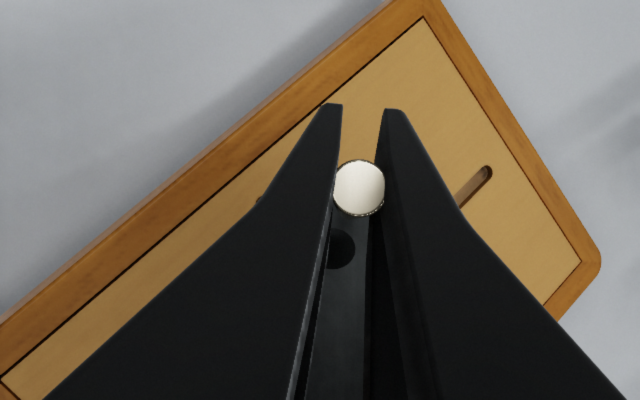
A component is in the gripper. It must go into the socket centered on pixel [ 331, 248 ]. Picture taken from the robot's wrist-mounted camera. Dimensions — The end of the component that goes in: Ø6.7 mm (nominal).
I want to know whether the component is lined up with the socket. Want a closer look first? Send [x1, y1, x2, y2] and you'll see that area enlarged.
[240, 50, 530, 340]
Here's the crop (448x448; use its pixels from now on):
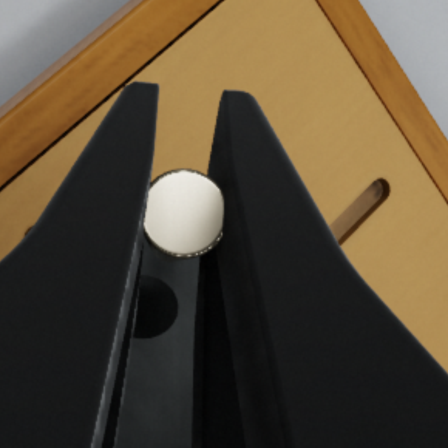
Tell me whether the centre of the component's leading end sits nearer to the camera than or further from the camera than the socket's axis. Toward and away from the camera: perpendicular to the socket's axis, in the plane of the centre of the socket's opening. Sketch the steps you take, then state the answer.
Leading end at (169, 242), socket at (142, 306)
Gap along the axis ≈ 3.6 mm
Pushed straight in, it lands at (168, 257)
Its miss has a component of 50.5 px further from the camera
Scale that way ≈ 6.74 px/mm
Offset = 50.5 / 6.74 = 7.5 mm
Final answer: Further
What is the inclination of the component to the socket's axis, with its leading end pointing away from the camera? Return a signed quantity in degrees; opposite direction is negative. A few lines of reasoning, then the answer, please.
If it were straight, the component would be seen about 33° from end-on
It's seen about 4° from end-on
Its rear end leans 33 - 4 = 29° nearer to the camera, so its leading end points further from the camera
Final answer: 29
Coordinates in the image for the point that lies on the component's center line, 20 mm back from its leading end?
(175, 230)
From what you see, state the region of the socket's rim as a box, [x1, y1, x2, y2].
[106, 275, 178, 338]
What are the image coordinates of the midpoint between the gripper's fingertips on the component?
(184, 130)
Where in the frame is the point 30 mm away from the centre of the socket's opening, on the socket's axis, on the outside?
(148, 159)
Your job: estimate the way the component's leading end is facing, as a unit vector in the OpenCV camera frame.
[0.02, 0.07, 1.00]
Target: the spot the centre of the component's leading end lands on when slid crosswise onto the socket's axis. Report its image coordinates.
(142, 292)
